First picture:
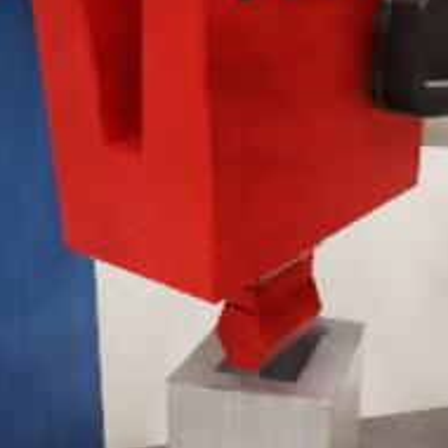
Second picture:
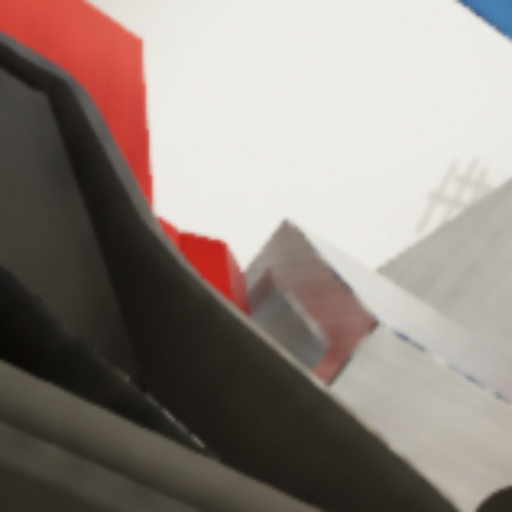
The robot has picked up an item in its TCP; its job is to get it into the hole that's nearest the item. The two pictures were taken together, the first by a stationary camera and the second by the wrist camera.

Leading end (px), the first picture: (271, 346)
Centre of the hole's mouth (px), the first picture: (277, 347)
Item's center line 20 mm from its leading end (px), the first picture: (270, 208)
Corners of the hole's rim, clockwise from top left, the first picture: (258, 319), (327, 329), (298, 381), (218, 369)
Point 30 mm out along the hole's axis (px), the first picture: (284, 135)
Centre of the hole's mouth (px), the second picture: (263, 350)
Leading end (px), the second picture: (236, 328)
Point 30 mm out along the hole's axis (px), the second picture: (26, 211)
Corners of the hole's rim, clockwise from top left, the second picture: (268, 273), (327, 345), (259, 433), (204, 355)
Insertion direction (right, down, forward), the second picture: [0.73, 0.49, 0.48]
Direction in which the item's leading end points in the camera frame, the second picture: [0.75, 0.52, 0.41]
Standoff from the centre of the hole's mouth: 1.9 mm
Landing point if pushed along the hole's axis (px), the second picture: (250, 336)
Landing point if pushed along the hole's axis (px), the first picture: (270, 359)
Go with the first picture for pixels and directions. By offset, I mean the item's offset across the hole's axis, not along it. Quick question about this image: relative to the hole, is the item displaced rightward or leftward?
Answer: It's displaced leftward.
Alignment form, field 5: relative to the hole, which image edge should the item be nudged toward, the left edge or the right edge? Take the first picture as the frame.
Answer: Right edge
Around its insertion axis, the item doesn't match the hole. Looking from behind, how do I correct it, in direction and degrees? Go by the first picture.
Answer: Counter-clockwise by 20°
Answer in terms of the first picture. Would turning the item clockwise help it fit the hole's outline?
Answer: No.
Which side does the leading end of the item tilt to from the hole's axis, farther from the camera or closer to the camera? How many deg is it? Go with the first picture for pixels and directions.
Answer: 5° farther
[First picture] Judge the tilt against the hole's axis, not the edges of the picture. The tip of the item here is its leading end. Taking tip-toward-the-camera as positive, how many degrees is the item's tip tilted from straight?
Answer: -5 degrees
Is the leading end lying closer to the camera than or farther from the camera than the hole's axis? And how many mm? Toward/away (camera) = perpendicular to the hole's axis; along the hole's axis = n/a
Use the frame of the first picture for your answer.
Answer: 3.0 mm closer
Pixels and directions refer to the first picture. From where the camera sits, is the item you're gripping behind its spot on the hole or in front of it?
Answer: In front
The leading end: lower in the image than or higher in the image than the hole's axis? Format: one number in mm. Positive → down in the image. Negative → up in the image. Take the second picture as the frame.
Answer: -0.5
